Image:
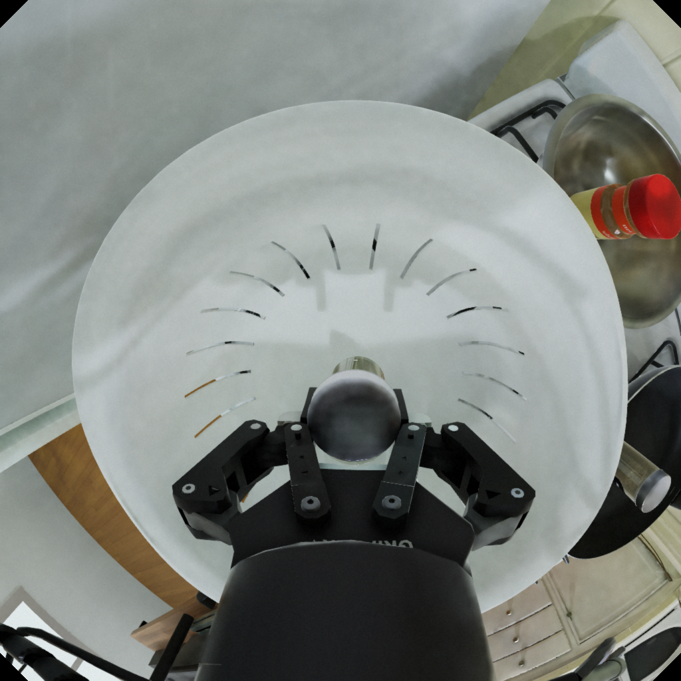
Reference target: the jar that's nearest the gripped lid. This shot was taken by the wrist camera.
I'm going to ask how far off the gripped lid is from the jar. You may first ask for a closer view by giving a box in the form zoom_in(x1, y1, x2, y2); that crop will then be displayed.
zoom_in(250, 260, 450, 460)
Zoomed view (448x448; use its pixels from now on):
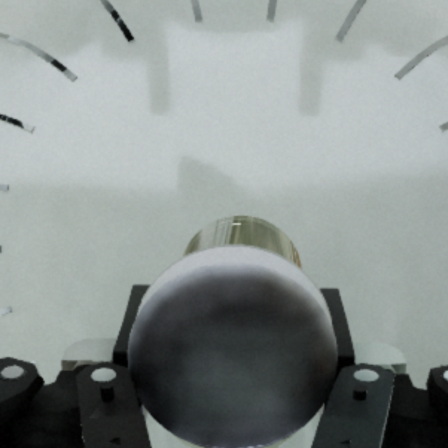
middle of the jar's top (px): (232, 393)
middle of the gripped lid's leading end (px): (233, 338)
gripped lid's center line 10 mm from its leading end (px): (232, 356)
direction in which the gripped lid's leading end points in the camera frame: [0.06, -0.18, 0.98]
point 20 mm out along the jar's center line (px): (229, 437)
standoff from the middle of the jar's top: 3.5 mm
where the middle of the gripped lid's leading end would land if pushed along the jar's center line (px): (233, 332)
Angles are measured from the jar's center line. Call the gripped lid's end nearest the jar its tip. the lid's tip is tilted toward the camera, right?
no
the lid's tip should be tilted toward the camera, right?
yes
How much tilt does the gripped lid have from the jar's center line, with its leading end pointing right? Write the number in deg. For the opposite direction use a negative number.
0
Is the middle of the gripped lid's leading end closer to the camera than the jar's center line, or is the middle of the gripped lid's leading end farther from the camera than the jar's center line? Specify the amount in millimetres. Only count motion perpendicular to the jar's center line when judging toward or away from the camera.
closer, 16.2 mm
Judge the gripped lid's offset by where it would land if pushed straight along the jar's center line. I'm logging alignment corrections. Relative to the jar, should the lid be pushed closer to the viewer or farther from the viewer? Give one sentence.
It should be pushed farther from the viewer.
